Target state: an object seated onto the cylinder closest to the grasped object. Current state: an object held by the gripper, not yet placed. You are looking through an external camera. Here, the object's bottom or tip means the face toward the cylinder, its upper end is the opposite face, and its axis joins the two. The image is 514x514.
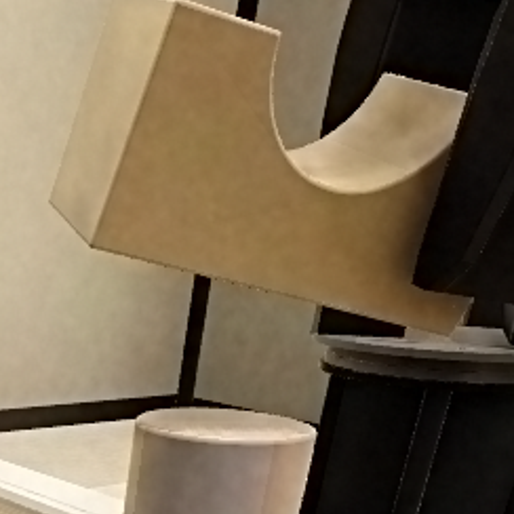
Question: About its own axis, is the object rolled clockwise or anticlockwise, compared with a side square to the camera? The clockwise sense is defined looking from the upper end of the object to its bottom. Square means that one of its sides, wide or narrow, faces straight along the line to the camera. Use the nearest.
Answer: anticlockwise
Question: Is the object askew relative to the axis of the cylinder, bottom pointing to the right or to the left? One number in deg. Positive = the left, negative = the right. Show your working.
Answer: Bottom at (243, 268)
20 mm back along its center line: (306, 126)
If it were straight, that would be at (269, 121)
The difference has a component of 37.6 px to the right
At about 7.08 px/mm, that's 37.6 / 7.08 = 5.3 mm
Its upper end leans asin(5.3 / 20) = 15° that way, so its bottom points to the left
Answer: 15
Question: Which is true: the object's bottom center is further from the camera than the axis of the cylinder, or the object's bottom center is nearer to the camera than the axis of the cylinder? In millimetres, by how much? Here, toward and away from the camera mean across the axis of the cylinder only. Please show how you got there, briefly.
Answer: Bottom at (243, 268), cylinder at (224, 420)
Gap along the axis ≈ 23.3 mm
Pushed straight on, it lands at (217, 417)
Its miss has a component of 2.6 px further from the camera
Scale that way ≈ 1.02 px/mm
Offset = 2.6 / 1.02 = 2.5 mm
Answer: further, 2.5 mm
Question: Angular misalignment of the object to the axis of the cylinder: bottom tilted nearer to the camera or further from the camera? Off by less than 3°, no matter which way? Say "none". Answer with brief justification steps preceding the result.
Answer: If it were straight, the object would be seen about 88° from end-on
It's seen about 82° from end-on
Its upper end leans 88 - 82 = 6° nearer to the camera, so its bottom points further from the camera
Answer: further
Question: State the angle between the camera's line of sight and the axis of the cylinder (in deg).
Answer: 80°
